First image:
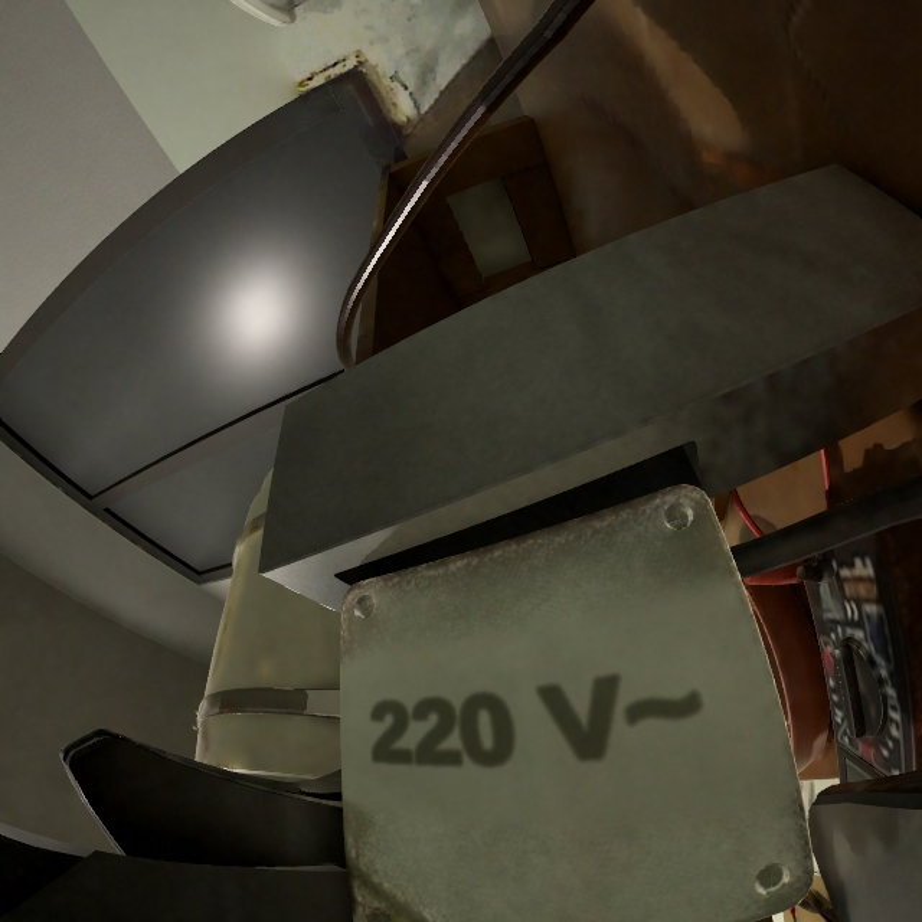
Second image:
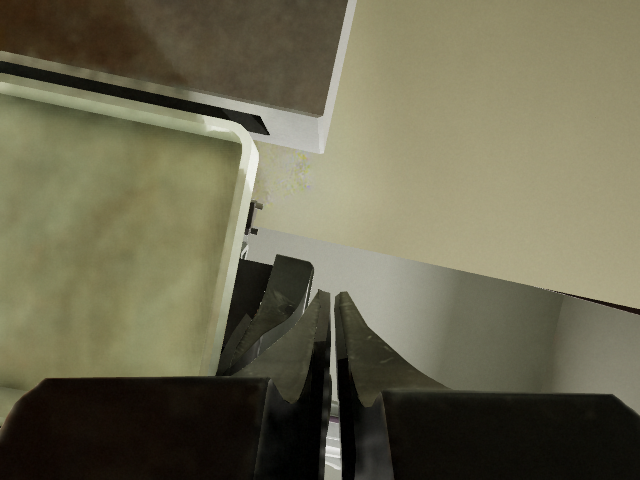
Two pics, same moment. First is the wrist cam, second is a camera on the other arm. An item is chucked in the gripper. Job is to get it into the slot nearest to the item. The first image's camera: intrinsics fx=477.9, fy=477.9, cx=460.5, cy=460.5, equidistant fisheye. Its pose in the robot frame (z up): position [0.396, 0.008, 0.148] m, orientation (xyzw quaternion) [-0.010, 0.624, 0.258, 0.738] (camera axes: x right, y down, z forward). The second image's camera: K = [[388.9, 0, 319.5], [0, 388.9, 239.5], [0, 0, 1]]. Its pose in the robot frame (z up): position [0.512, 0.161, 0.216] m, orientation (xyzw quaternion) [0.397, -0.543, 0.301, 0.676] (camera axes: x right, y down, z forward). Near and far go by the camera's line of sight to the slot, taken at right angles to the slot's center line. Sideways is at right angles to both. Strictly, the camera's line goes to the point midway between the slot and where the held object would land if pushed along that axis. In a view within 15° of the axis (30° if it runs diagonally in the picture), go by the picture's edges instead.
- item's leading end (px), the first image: (517, 552)
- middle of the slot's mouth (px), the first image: (511, 536)
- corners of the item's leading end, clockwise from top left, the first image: (345, 582), (691, 476), (692, 513), (381, 604)
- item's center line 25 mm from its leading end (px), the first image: (535, 667)
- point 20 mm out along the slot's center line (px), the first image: (528, 625)
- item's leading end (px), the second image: (100, 101)
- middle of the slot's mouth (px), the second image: (107, 93)
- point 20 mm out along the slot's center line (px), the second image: (90, 170)
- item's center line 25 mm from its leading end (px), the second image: (81, 200)
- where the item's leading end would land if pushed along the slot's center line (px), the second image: (102, 89)
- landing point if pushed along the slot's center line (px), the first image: (514, 541)
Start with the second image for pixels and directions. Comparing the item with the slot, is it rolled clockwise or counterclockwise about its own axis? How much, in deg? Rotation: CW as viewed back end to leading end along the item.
3 degrees clockwise
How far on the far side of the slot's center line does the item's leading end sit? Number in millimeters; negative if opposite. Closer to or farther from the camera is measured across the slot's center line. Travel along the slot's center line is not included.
-2.2
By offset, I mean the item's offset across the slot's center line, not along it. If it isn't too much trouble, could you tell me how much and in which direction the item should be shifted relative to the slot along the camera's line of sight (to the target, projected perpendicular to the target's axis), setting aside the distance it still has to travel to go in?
2.2 mm away from the camera
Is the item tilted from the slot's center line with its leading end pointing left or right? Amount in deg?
1 degree left
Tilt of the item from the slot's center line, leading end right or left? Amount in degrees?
1 degree left
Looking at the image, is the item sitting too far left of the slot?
Yes
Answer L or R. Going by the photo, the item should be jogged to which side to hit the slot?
R
